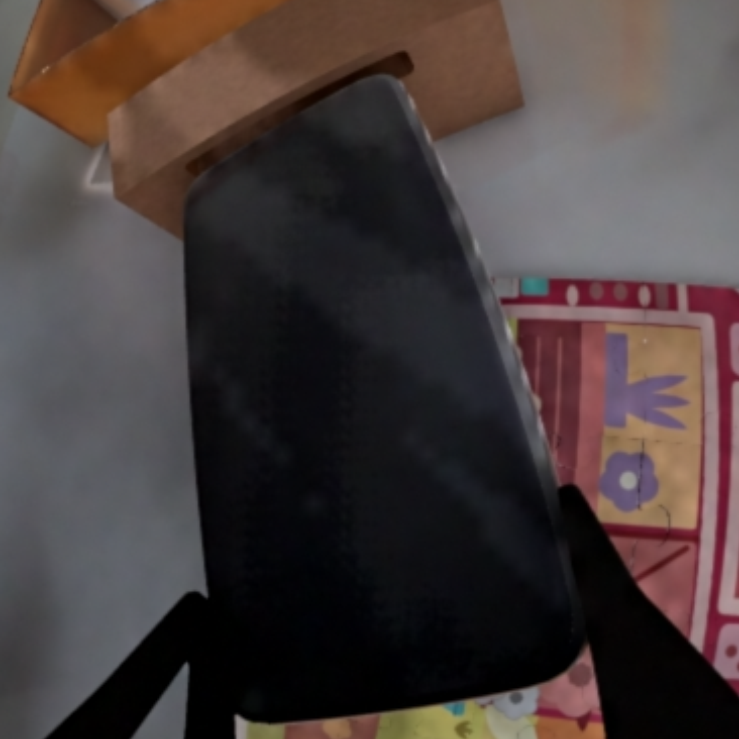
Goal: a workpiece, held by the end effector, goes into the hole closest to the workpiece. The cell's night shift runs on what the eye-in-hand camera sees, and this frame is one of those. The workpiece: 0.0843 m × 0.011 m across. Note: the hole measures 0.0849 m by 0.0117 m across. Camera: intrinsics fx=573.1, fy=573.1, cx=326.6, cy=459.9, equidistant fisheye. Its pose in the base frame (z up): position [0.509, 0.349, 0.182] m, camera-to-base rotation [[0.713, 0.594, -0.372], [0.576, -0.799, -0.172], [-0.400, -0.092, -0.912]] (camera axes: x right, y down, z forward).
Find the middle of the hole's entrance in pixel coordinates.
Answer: (295, 115)
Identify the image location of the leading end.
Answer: (286, 132)
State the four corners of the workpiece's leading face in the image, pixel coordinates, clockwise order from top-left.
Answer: (194, 175), (372, 71), (386, 92), (212, 191)
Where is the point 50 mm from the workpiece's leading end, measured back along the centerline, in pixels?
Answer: (307, 234)
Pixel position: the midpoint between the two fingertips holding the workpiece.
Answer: (366, 564)
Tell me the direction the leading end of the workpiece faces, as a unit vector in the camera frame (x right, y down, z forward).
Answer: [-0.16, -0.92, 0.35]
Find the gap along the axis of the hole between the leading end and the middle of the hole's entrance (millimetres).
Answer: 3.0 mm
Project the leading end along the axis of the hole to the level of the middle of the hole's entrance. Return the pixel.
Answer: (284, 126)
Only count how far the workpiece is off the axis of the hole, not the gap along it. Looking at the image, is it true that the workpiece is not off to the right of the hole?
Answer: Yes
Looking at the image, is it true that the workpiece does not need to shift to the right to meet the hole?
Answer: No
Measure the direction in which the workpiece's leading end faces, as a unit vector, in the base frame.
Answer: [-0.79, 0.59, -0.17]
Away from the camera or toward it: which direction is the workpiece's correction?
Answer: Toward the camera.
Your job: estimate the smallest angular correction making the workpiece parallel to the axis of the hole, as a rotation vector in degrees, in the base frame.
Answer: [6, 8, 2]
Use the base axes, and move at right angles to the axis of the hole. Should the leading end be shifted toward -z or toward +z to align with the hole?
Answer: +z
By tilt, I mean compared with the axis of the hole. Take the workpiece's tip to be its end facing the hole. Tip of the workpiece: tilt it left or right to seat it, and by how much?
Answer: Left by 4°
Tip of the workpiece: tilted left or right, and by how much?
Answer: Right by 4°
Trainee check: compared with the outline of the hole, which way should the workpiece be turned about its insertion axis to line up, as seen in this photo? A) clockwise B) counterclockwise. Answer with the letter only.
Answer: A
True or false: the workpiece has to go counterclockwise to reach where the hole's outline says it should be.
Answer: False.
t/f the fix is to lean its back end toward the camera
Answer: false
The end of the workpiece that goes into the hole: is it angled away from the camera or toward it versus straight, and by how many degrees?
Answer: Away from the camera, 9°
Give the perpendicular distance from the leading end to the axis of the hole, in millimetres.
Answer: 6.0 mm
